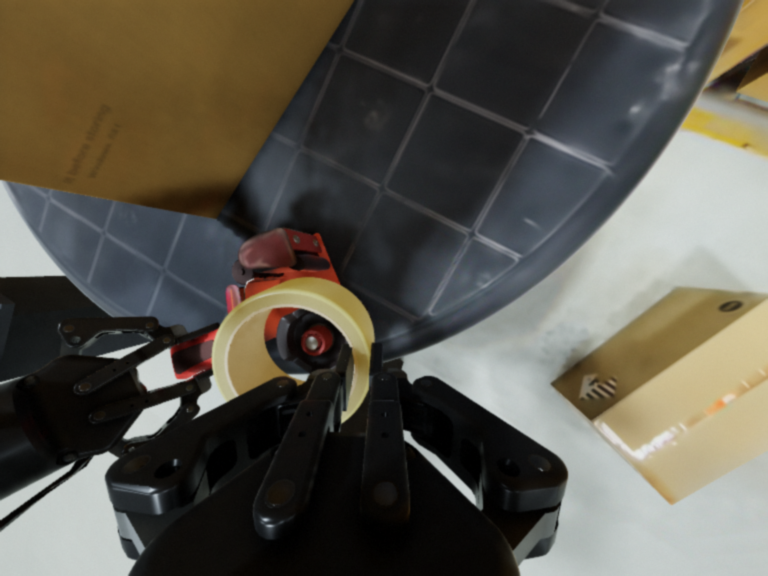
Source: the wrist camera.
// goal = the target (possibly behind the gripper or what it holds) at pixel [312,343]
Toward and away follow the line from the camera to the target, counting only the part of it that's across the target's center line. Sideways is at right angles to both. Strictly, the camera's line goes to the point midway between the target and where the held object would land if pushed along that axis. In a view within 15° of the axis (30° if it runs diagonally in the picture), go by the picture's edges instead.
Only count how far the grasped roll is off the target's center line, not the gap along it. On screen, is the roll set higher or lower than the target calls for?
higher
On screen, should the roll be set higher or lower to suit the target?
lower
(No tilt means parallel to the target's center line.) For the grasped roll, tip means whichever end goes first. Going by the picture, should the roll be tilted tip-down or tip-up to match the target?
tip-down
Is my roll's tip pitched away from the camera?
Yes.
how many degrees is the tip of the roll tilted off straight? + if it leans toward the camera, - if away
-6°
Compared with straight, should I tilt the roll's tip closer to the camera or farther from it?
Closer to the camera.
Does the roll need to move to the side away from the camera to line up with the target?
Yes
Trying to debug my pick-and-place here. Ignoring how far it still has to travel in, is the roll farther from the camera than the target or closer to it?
Closer
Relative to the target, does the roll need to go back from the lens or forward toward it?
Back from the lens, 8.2 mm.
